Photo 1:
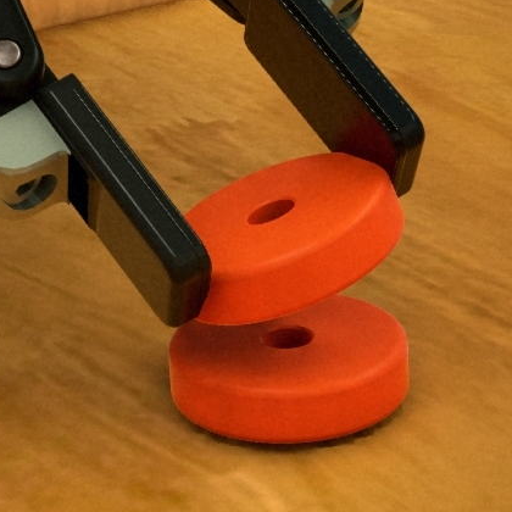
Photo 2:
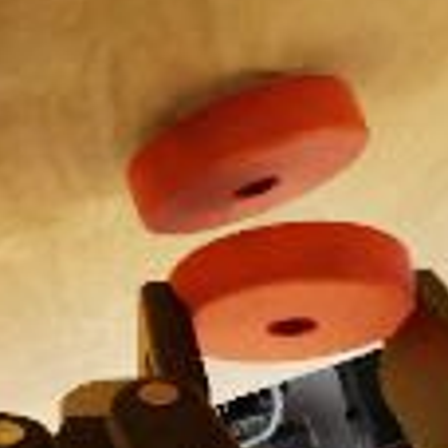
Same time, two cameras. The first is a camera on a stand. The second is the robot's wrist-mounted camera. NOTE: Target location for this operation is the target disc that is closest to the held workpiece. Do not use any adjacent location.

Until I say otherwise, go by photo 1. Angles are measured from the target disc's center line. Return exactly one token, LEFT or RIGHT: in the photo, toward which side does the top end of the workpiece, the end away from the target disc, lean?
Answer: LEFT
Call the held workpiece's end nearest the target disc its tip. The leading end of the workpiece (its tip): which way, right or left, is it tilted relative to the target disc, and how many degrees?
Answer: Right, 18°
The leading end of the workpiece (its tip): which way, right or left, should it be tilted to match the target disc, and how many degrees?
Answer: Left, 18°
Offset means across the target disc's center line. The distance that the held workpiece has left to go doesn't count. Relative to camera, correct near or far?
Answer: Far
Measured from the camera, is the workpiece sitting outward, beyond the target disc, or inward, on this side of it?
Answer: Inward
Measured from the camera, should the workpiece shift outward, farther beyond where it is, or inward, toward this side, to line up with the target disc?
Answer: Outward
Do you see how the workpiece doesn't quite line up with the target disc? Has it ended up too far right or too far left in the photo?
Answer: It's ended up too far right.
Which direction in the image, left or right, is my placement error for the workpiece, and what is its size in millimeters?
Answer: Right, 1.3 mm
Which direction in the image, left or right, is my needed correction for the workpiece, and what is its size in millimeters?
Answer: Left, 1.3 mm
